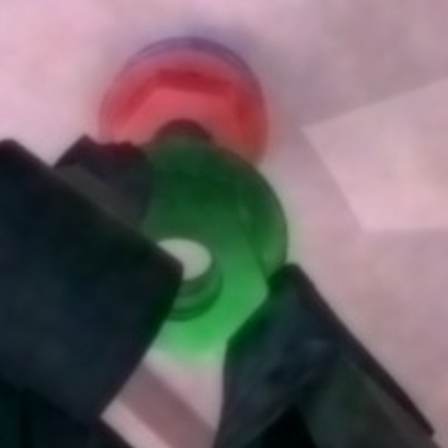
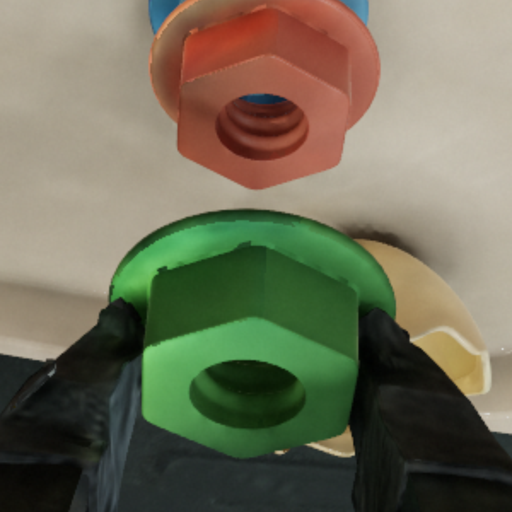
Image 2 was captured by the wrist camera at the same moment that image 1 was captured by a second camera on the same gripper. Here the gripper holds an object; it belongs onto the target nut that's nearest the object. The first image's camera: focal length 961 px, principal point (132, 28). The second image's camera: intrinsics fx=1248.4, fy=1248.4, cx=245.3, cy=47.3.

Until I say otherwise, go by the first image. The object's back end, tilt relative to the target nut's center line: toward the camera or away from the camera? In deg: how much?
Away, 0.7 degrees

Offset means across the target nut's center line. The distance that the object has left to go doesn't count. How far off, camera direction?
1.9 mm too far from the camera.

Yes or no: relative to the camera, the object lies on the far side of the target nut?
Yes
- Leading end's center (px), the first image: (177, 238)
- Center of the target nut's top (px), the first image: (183, 151)
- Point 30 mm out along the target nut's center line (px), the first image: (184, 221)
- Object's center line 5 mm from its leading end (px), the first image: (177, 253)
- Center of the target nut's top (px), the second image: (261, 128)
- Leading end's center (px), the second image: (252, 302)
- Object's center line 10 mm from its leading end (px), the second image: (248, 371)
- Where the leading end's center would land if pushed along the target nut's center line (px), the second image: (260, 117)
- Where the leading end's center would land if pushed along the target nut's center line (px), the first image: (177, 160)
